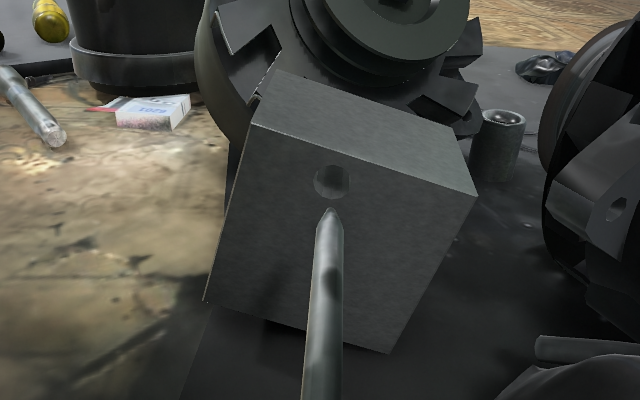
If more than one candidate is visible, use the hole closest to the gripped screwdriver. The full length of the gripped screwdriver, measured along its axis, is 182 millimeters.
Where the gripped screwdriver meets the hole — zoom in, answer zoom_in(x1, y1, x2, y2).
zoom_in(260, 60, 480, 280)
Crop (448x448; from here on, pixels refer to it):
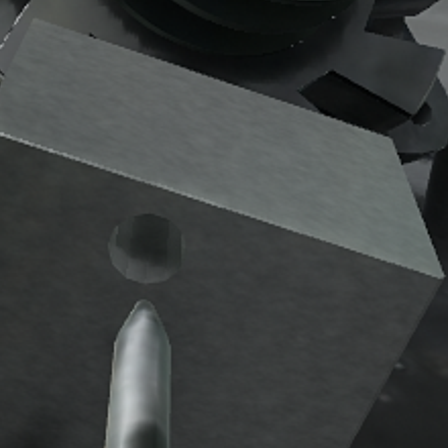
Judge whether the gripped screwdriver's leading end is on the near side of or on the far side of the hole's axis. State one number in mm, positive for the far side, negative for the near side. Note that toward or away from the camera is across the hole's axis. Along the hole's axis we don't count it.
-4.8
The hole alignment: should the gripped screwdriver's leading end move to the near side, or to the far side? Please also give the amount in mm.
far side, 4.8 mm
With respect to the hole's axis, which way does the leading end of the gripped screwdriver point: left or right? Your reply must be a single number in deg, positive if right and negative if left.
-1
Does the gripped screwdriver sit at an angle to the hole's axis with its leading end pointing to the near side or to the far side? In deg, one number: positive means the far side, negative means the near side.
1
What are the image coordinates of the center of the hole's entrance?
[147, 249]
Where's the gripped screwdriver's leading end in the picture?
[144, 306]
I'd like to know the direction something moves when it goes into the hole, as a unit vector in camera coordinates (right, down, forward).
[0.07, -0.50, 0.86]
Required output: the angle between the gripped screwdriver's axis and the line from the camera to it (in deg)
30 deg
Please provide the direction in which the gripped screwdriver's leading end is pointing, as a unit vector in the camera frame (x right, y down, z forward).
[0.04, -0.49, 0.87]
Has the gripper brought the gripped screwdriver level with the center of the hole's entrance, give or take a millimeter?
no
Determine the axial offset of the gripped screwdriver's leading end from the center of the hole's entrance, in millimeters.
23.6 mm
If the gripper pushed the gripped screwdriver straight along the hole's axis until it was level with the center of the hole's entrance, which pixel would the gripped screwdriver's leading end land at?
[153, 219]
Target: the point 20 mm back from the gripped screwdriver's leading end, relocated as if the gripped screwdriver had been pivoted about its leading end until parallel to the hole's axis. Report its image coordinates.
[134, 406]
